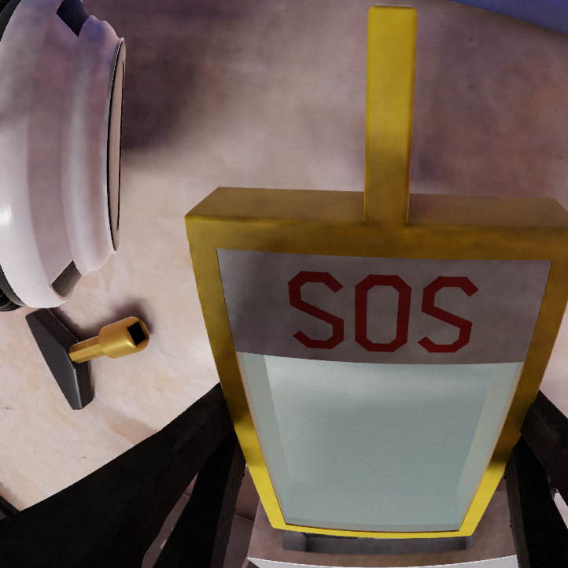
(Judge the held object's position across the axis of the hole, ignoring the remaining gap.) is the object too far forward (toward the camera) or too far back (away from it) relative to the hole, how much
too far back, 2.2 mm
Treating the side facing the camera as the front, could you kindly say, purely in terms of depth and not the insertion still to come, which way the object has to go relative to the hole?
Toward the front
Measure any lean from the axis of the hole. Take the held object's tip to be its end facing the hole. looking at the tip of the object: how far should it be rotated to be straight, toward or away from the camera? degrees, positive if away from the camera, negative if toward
+2°
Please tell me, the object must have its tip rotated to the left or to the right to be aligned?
To the right.
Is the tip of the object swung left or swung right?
It's swung left.
